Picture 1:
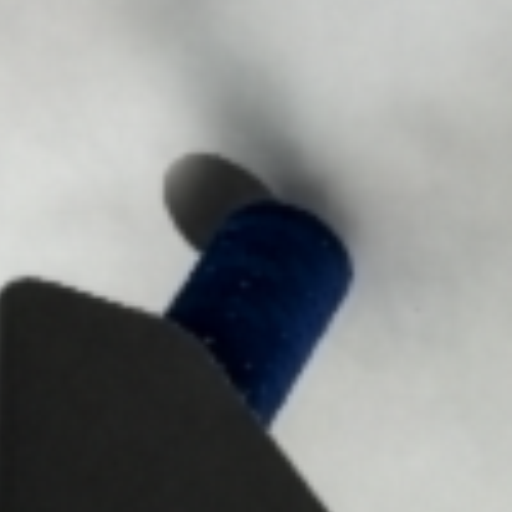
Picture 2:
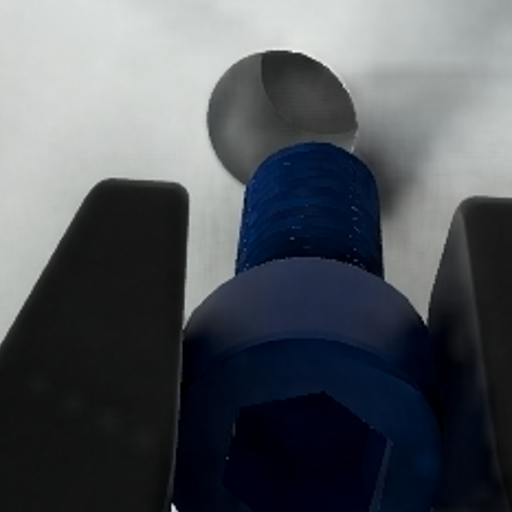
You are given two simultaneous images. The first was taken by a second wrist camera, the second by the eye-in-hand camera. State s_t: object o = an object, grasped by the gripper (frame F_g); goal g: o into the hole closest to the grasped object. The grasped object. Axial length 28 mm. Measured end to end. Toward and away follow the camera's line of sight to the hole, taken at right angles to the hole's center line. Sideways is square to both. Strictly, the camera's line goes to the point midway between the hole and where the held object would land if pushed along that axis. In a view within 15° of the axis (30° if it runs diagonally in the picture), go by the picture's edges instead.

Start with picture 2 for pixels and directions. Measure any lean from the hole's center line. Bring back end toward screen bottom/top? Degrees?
Toward screen top, 6°
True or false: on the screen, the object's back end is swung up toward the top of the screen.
False
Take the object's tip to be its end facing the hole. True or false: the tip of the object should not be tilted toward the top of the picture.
True
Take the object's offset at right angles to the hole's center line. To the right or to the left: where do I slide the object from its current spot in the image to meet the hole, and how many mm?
To the left, 2.1 mm
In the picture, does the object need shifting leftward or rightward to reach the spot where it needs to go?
It needs shifting leftward.
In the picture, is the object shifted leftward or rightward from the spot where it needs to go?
It's shifted rightward.
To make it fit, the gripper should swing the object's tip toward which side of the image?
Right
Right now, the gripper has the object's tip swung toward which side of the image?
Left
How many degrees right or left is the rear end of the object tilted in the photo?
11° right.
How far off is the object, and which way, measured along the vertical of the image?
4.3 mm toward the bottom
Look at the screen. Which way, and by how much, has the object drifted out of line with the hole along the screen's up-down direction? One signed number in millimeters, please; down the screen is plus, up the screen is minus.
+4.3 mm
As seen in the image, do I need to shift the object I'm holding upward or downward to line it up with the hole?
upward
